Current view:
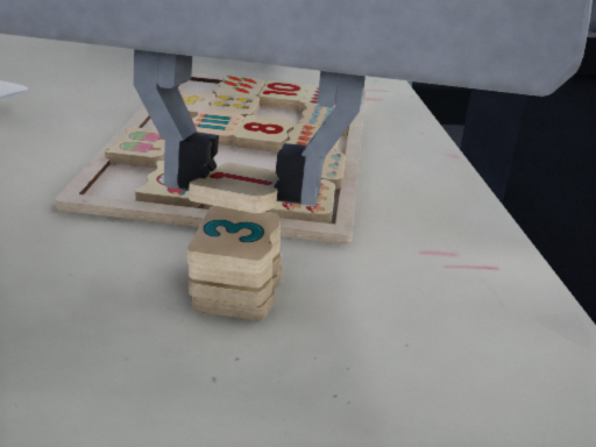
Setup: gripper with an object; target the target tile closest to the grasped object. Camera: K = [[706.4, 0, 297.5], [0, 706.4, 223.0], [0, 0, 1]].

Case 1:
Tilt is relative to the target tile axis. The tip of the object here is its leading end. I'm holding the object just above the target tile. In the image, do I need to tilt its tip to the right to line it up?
Yes
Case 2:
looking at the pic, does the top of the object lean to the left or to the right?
right
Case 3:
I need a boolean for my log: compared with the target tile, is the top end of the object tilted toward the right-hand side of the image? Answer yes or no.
yes
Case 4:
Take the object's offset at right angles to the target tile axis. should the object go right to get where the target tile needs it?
no
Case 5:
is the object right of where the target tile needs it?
yes
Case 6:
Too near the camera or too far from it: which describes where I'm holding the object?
Too far from it.
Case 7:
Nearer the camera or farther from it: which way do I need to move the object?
Nearer the camera.
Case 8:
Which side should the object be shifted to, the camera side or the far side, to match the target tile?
The camera side, 1.4 mm.
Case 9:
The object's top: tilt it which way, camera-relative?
Toward the camera.
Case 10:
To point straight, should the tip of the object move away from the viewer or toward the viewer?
away
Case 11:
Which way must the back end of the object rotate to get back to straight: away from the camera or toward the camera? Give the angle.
Toward the camera, 9.6°
